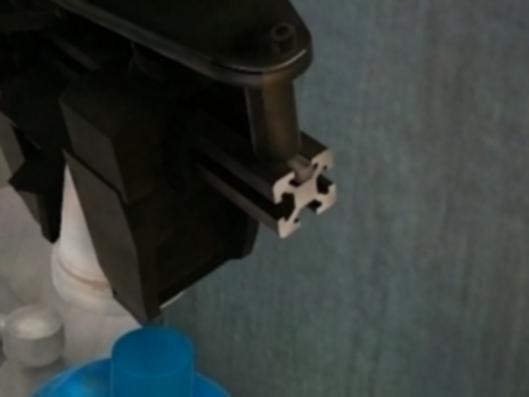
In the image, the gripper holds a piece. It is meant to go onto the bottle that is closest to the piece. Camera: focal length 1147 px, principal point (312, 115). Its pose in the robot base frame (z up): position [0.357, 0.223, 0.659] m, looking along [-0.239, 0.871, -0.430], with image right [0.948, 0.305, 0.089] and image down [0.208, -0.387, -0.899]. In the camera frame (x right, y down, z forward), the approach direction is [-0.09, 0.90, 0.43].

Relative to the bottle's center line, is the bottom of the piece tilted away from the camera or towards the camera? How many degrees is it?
Away, 3°
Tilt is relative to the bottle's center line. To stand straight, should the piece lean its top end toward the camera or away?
away
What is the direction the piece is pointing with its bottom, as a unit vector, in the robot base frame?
[0.00, 0.07, -1.00]
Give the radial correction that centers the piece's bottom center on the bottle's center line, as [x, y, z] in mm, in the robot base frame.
[5.8, 1.5, 0.0]
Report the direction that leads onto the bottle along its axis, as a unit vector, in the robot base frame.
[0.00, 0.00, -1.00]
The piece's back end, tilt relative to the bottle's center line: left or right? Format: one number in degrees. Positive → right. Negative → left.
-1
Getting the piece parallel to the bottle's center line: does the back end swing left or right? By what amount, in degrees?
Right, 1°
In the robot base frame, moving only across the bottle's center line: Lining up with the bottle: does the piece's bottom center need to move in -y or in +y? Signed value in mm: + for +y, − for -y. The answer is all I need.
1.5
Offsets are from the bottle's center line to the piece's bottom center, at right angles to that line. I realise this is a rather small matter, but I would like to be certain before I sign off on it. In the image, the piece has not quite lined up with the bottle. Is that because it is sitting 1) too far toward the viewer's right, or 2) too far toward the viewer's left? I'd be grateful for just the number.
2
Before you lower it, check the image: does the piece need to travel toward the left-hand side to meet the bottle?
No
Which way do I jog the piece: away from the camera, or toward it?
toward
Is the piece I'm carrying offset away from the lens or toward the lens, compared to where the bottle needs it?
It's offset away from the lens.
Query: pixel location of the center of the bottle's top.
(152, 349)
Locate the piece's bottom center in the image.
(122, 274)
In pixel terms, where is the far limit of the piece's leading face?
(124, 235)
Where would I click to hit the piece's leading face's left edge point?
(52, 275)
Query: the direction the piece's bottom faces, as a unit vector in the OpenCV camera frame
[-0.07, 0.87, 0.49]
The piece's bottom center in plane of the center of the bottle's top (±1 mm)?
No
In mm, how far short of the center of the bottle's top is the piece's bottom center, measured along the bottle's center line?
16.1 mm
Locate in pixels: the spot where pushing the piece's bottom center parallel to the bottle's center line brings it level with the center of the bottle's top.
(121, 346)
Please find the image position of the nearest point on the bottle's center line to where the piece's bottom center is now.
(155, 278)
